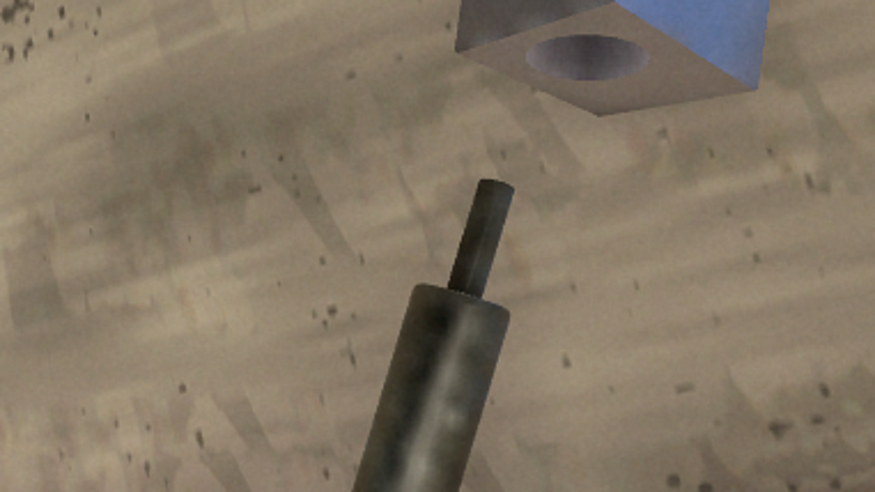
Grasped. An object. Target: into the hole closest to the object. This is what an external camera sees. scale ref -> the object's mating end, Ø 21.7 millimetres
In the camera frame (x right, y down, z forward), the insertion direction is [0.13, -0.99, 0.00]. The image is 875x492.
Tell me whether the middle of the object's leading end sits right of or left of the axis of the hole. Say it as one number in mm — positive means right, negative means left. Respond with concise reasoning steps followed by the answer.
Leading end at [497, 184], hole at [585, 59]
Gap along the axis ≈ 25.3 mm
Pushed straight in, it lands at [512, 68]
Its miss has a component of 71.6 px left
Scale that way ≈ 4.91 px/mm
Offset = 71.6 / 4.91 = 14.6 mm
So: -14.6

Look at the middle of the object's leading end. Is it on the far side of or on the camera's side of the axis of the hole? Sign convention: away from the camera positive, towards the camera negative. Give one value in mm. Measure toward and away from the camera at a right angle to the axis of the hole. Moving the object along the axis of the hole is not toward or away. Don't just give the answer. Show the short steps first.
Leading end at [497, 184], hole at [585, 59]
Gap along the axis ≈ 25.3 mm
Pushed straight in, it lands at [512, 68]
Its miss has a component of 12.6 px away from the camera
Scale that way ≈ 1.8 px/mm
Offset = 12.6 / 1.8 = 7.0 mm
So: +7.0

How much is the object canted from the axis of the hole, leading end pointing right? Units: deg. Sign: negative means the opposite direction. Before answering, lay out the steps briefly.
Leading end at [497, 184]
50 mm back along its center line: [430, 405]
If it were straight, that would be at [467, 413]
The difference has a component of 36.5 px left
At about 4.66 px/mm, that's 36.5 / 4.66 = 7.8 mm
Its tail end leans asin(7.8 / 50) = 9° that way, so its leading end points right
So: +9

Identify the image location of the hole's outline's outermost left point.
[525, 56]

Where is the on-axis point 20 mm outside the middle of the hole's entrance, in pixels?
[572, 158]

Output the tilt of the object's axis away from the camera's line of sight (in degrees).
77°

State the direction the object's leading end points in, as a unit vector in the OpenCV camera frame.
[0.29, -0.96, 0.02]

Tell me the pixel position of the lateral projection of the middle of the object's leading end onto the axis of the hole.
[569, 184]

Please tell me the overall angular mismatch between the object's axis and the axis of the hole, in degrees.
9°
